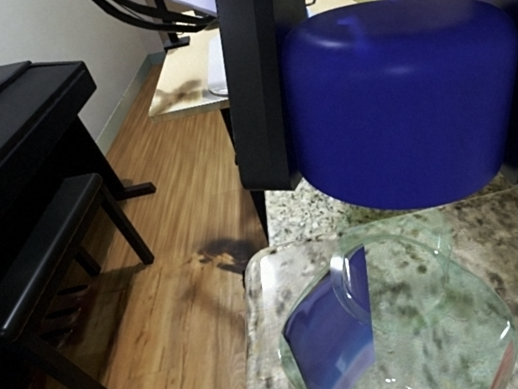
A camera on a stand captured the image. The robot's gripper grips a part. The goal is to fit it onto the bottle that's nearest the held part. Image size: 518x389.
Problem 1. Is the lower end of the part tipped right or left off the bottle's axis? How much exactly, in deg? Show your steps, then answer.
Lower end at [393, 146]
20 mm back along its center line: [391, 13]
If it were straight, that would be at [391, 17]
The difference has a component of 0.2 px left
At about 8.07 px/mm, that's 0.2 / 8.07 = 0.0 mm
Its tail end leans asin(0.0 / 20) = 0° that way
Final answer: 0°

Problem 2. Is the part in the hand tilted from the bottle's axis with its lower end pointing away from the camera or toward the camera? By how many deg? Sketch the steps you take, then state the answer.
If it were straight, the part would be seen about 53° from end-on
It's seen about 59° from end-on
Its tail end leans 59 - 53 = 6° away from the camera, so its lower end points toward the camera
Final answer: 6° toward

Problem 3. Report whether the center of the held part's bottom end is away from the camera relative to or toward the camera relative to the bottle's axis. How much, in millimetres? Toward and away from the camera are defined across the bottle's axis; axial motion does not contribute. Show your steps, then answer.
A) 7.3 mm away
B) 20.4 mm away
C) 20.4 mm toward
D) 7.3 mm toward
Lower end at [393, 146], bottle at [392, 230]
Gap along the axis ≈ 29.4 mm
Pushed straight on, it lands at [394, 258]
Its miss has a component of 27.4 px toward the camera
Scale that way ≈ 3.77 px/mm
Offset = 27.4 / 3.77 = 7.3 mm
Final answer: D
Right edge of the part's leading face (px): [499, 144]
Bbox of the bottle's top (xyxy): [336, 190, 451, 281]
